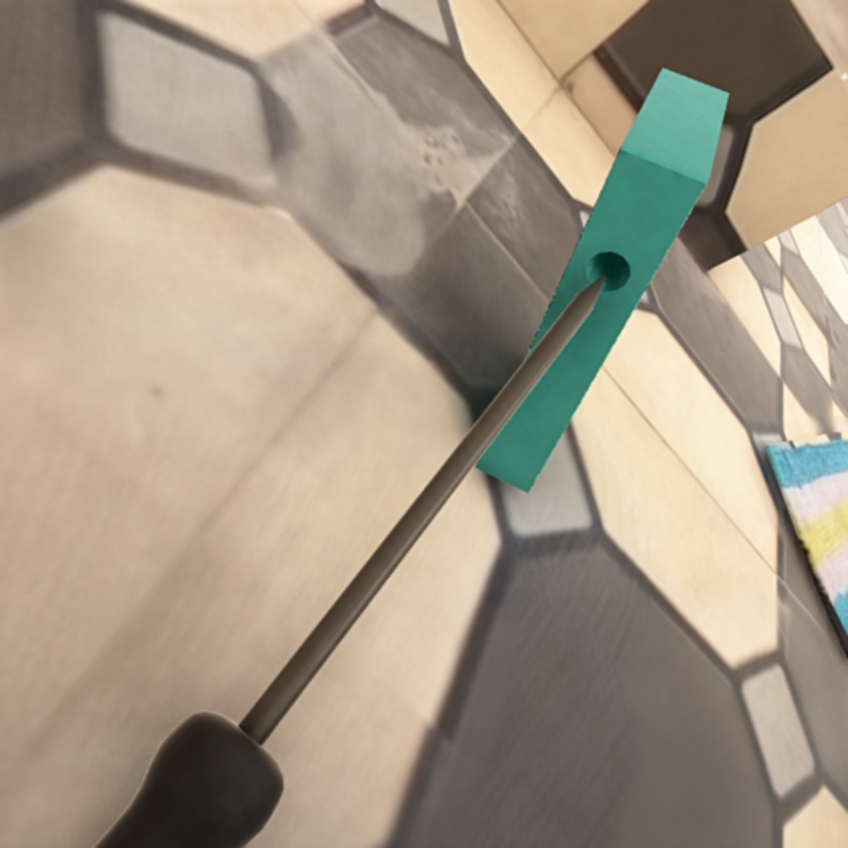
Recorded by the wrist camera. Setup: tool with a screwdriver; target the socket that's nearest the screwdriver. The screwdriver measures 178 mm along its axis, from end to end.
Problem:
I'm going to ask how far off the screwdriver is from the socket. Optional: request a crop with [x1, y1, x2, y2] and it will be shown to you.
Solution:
[530, 210, 670, 350]
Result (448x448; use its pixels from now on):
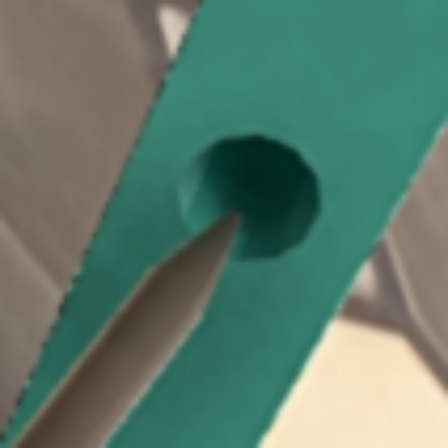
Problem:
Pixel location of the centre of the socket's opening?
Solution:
(248, 199)
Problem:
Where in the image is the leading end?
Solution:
(234, 216)
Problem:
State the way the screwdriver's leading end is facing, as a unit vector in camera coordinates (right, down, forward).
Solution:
[0.58, -0.70, 0.42]
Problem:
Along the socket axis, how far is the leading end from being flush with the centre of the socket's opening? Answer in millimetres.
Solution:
3.6 mm
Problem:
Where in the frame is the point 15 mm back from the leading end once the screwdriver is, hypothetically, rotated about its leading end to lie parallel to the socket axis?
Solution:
(185, 335)
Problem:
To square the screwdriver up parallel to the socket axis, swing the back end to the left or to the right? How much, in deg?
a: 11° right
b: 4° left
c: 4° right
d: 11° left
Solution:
a
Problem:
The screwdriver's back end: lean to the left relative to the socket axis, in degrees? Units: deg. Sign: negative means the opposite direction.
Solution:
11
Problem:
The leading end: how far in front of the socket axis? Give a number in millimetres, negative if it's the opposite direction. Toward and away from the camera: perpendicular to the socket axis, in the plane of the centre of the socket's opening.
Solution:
0.5
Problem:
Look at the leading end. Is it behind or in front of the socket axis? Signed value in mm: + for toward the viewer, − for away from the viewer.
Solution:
0.5
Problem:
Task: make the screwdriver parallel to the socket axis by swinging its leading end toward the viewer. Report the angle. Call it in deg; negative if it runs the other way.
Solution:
-15
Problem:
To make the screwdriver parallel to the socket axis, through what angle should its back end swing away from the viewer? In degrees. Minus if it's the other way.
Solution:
-15
